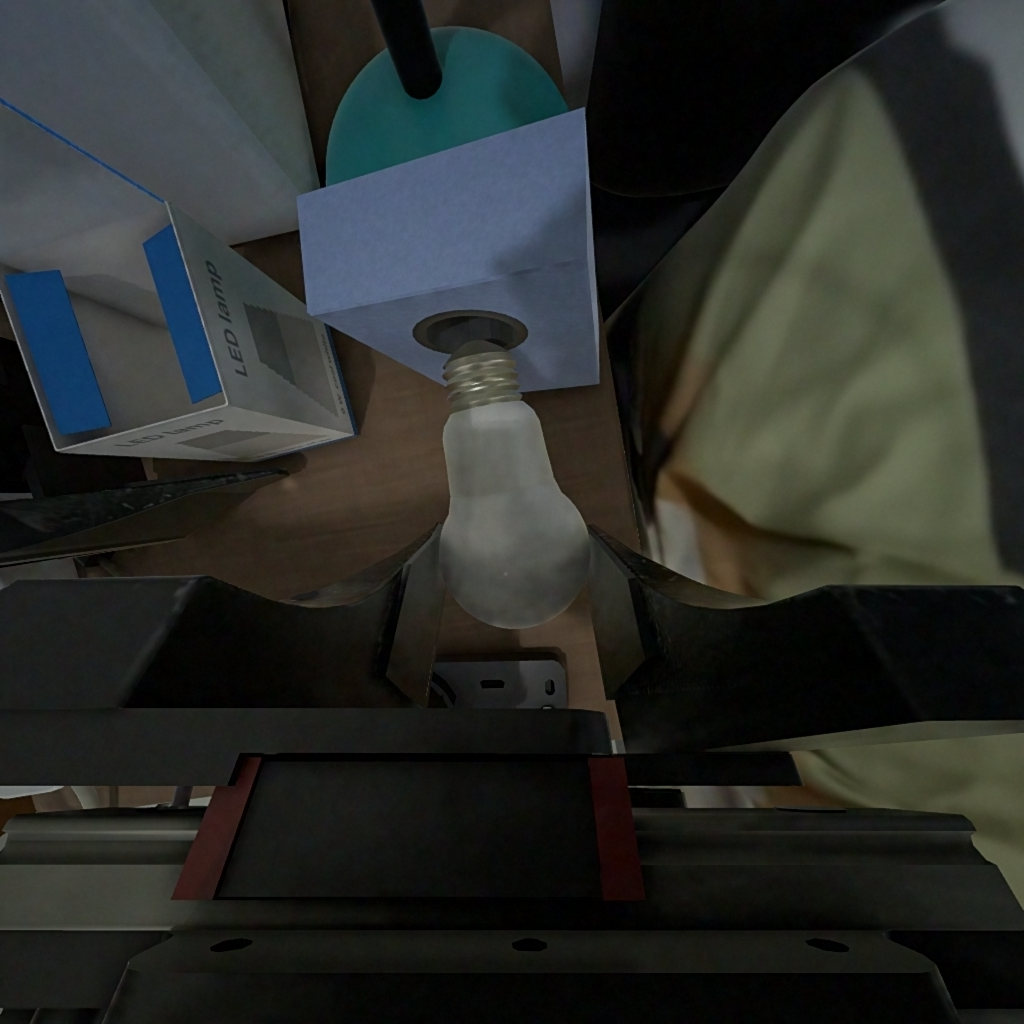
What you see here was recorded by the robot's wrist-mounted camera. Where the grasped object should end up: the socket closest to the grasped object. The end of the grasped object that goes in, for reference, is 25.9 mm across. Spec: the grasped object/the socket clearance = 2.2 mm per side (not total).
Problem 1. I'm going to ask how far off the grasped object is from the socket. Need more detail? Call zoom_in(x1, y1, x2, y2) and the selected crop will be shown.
zoom_in(290, 230, 730, 670)
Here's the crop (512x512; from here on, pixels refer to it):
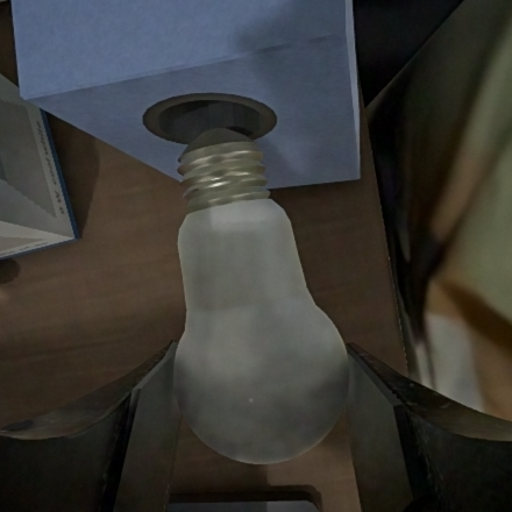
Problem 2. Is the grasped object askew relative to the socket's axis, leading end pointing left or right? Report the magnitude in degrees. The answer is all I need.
Left, 9°
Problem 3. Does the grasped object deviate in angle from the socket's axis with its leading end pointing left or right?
Left
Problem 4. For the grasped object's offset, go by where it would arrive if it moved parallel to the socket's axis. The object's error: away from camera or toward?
Away from the camera.
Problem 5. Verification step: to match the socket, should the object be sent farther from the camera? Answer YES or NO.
NO
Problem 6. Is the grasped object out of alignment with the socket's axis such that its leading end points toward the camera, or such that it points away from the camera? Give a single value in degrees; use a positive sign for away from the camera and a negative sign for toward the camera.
-6
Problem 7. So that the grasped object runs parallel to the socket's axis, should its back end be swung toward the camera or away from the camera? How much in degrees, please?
Toward, 6°
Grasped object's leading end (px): (214, 132)
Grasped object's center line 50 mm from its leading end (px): (246, 299)
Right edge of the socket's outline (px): (264, 123)
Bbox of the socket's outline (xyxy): [156, 99, 263, 142]
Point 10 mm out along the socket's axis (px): (212, 159)
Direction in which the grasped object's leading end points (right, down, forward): [-0.18, -0.96, -0.21]
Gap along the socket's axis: 1.8 mm
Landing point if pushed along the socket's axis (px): (214, 126)
